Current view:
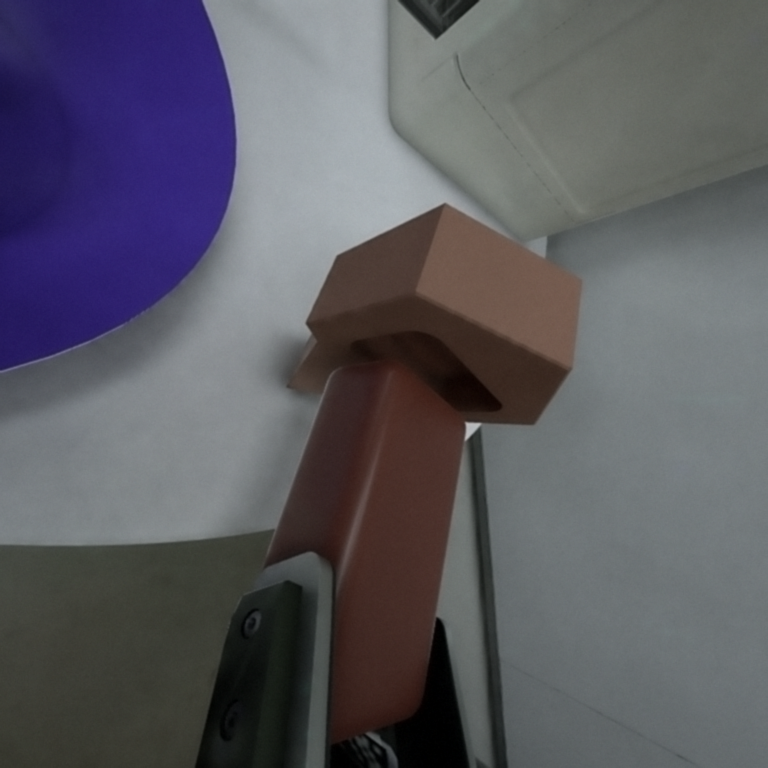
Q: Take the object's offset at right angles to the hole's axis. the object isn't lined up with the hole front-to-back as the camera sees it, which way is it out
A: back, away from the camera
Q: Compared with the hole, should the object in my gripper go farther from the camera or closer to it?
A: It should go closer to the camera.
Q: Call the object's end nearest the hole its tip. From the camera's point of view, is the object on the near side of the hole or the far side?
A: The far side.
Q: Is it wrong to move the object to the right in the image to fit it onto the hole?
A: No
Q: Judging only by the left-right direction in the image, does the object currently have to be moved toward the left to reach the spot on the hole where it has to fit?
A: No
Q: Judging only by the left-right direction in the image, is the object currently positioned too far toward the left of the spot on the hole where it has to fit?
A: Yes
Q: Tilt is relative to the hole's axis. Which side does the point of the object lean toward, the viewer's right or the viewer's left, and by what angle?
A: The viewer's left, 3°
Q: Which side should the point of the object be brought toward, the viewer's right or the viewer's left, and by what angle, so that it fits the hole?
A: The viewer's right, 3°
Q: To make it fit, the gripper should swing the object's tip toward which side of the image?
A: Right
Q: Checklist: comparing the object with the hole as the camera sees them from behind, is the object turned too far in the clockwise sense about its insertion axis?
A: Yes
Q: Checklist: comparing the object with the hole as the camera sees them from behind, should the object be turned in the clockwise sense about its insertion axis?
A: No
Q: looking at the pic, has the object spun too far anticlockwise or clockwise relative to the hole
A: clockwise
